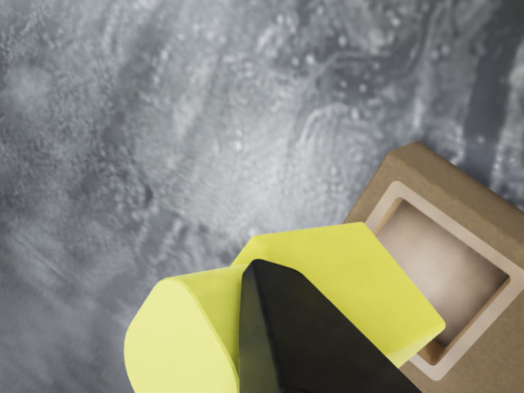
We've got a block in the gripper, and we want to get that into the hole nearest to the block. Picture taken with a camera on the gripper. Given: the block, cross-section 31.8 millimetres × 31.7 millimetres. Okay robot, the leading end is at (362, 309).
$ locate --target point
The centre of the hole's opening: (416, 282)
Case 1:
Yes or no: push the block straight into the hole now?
No. Tilt the block's back end 12° to the right and 8° toward the bottom of the picture, pivoting on its leading end. Turn it 7° anticlockwise, as seen from its back end. Shift the block 5 mm to the right. Then slide it straight in.
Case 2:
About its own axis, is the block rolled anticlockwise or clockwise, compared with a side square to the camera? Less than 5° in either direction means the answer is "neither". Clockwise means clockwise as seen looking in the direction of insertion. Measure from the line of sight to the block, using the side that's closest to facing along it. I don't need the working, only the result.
anticlockwise
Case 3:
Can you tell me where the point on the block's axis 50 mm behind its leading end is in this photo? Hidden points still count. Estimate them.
(207, 359)
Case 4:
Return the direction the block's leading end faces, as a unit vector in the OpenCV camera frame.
[0.70, -0.04, 0.72]
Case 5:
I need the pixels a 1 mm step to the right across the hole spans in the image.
3.6
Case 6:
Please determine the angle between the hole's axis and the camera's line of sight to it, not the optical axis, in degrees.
27°
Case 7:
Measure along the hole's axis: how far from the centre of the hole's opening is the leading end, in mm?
26 mm
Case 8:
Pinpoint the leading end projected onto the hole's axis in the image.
(383, 318)
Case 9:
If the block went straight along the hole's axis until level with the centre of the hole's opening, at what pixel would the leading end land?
(398, 275)
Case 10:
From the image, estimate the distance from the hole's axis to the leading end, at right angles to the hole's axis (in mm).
5 mm
